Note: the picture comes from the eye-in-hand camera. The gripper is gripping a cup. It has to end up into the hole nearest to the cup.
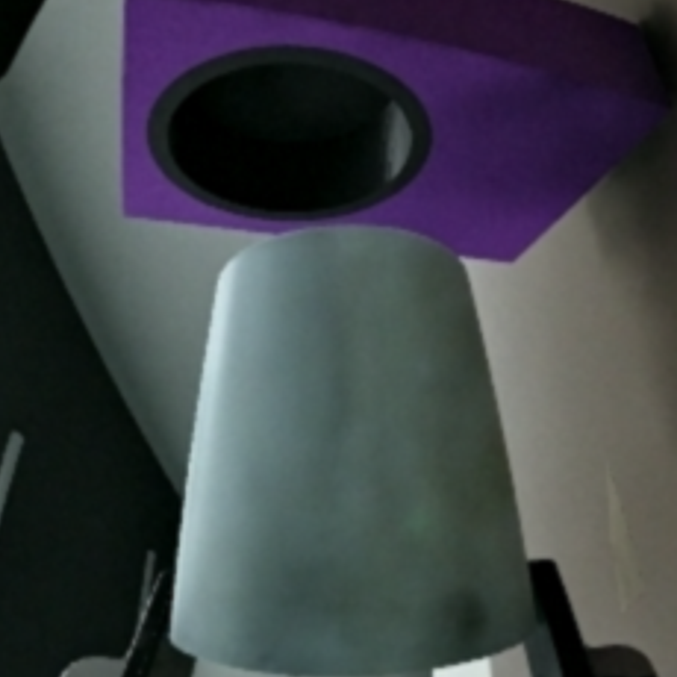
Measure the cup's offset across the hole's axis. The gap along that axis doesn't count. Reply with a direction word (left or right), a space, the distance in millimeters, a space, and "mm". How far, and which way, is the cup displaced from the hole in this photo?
right 14 mm

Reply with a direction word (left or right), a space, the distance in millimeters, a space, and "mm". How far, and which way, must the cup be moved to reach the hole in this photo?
left 14 mm

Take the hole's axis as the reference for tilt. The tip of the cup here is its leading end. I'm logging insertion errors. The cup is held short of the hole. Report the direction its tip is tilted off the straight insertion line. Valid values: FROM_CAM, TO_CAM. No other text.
TO_CAM

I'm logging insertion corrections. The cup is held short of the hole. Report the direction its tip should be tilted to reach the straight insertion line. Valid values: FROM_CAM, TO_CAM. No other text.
FROM_CAM

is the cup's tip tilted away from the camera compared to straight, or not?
no
